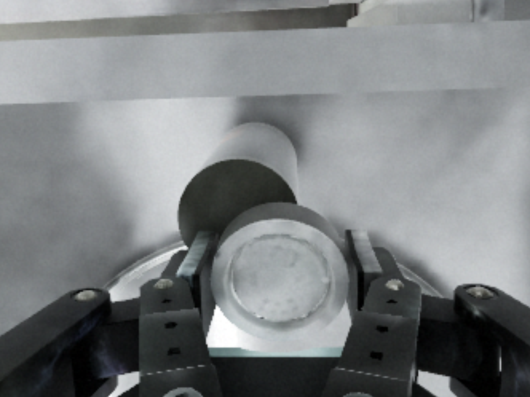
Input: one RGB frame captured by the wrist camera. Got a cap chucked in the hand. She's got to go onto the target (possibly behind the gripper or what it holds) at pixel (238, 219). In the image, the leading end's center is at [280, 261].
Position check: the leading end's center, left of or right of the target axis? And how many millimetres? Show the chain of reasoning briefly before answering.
Leading end at [280, 261], target at [238, 219]
Gap along the axis ≈ 8.9 mm
Pushed straight on, it lands at [280, 250]
Its miss has a component of 46.1 px right
Scale that way ≈ 3.03 px/mm
Offset = 46.1 / 3.03 = 15.2 mm
Answer: 15.2 mm right

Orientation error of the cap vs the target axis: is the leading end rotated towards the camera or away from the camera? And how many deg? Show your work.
Leading end at [280, 261]
10 mm back along its center line: [279, 278]
If it were straight, that would be at [280, 274]
The difference has a component of 3.7 px away from the camera
At about 3.15 px/mm, that's 3.7 / 3.15 = 1.2 mm
Its rear end leans asin(1.2 / 10) = 7° that way, so its leading end points towards the camera
Answer: 7 deg towards

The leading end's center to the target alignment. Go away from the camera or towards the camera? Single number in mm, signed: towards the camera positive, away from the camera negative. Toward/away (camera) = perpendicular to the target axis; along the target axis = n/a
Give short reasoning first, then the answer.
Leading end at [280, 261], target at [238, 219]
Gap along the axis ≈ 8.9 mm
Pushed straight on, it lands at [280, 250]
Its miss has a component of 25.5 px away from the camera
Scale that way ≈ 2.87 px/mm
Offset = 25.5 / 2.87 = 8.9 mm
Answer: 8.9
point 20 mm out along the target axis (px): [232, 240]
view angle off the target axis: 19 deg
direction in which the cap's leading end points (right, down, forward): [0.06, -0.31, 0.95]
